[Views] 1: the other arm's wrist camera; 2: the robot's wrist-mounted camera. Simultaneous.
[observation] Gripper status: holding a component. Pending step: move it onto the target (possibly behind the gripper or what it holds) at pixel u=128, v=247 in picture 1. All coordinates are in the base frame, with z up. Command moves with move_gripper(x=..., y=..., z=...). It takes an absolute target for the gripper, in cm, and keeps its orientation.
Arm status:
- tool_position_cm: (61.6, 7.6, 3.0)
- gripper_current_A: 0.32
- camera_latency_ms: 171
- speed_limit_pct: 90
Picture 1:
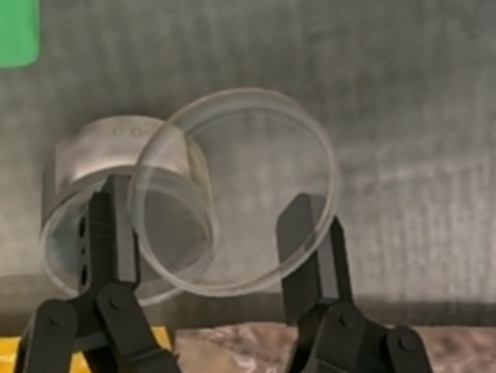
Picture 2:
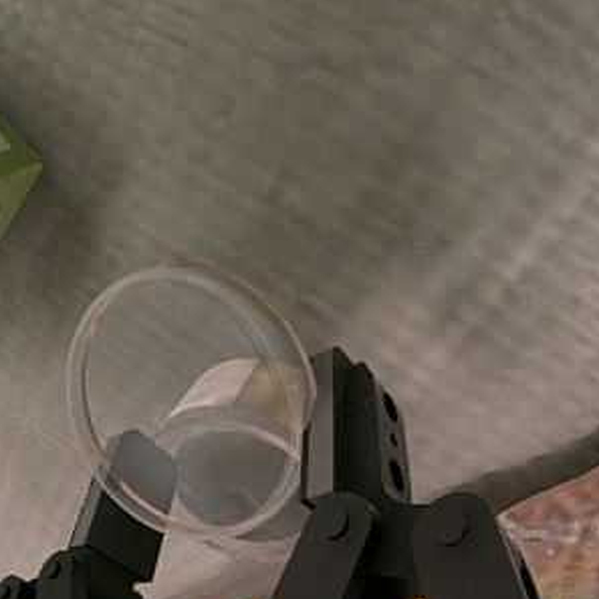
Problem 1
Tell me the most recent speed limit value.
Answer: 90%
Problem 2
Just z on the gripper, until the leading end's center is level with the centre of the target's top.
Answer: move_gripper(x=61.6, y=7.6, z=1.8)
